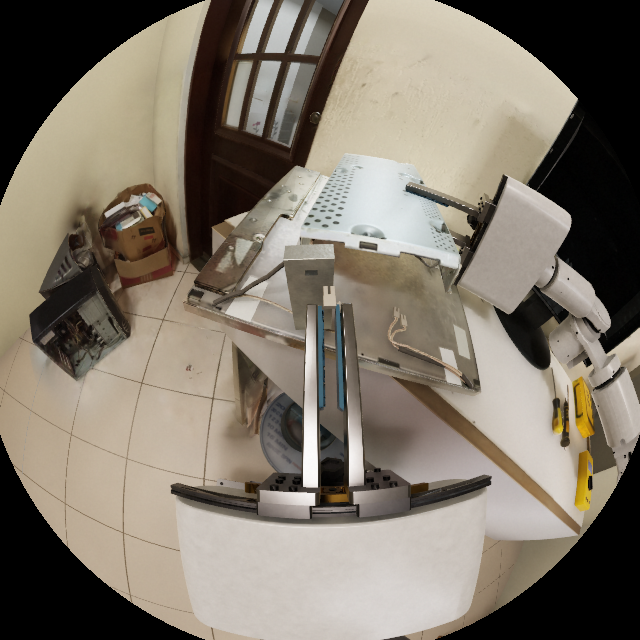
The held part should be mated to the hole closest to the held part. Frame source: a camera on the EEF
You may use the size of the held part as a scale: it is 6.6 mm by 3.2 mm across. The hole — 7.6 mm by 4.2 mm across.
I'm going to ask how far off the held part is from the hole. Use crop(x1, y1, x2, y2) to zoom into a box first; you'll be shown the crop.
crop(270, 230, 370, 330)
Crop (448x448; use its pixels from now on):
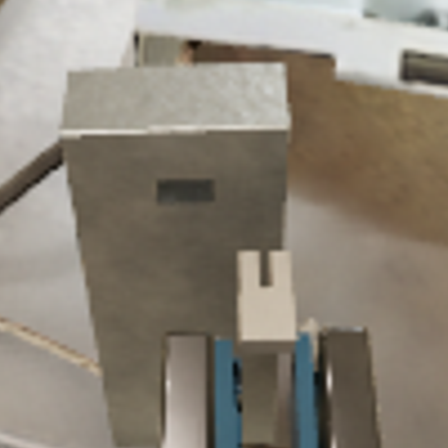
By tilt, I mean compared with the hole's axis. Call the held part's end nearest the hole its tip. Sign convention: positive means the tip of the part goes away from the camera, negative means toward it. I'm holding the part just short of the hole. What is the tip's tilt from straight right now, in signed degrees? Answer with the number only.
-5.5
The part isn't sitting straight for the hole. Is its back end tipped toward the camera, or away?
Away
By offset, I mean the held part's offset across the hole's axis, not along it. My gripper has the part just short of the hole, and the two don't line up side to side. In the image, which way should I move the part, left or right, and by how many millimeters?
Left, 9.8 mm
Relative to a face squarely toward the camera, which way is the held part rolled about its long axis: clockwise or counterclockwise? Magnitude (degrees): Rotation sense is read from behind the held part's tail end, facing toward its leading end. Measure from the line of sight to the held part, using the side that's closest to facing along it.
Unclear from this view: probably between 6.0° clockwise and 23.0° counterclockwise. A closer look or another angle would help.
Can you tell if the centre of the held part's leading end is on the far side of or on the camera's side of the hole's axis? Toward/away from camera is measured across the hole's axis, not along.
far side
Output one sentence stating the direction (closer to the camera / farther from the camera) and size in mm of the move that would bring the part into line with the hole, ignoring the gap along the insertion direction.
Move it 1.7 mm closer to the camera.
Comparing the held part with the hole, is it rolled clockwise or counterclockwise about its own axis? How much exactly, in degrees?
Can't tell exactly from this view: probably between 18.0° clockwise and 10.0° counterclockwise. I'd look again from closer, or from another side.
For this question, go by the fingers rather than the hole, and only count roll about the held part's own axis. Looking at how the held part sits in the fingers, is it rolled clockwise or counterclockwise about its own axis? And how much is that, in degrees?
Hard to tell from this view: somewhere between 6.0° clockwise and 23.0° counterclockwise. I'd look again from closer, or from another side.
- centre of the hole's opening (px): x=183, y=192
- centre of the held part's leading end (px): x=264, y=257
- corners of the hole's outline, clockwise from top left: x=153, y=181, x=213, y=179, x=213, y=202, x=155, y=204
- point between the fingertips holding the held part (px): x=265, y=369
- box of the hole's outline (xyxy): [153, 179, 213, 204]
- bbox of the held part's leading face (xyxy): [238, 249, 289, 266]
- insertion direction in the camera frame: [-0.02, -0.82, 0.57]
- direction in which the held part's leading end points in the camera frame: [-0.02, -0.87, 0.49]
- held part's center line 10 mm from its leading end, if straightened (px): x=268, y=320
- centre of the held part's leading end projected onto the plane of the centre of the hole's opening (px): x=260, y=199
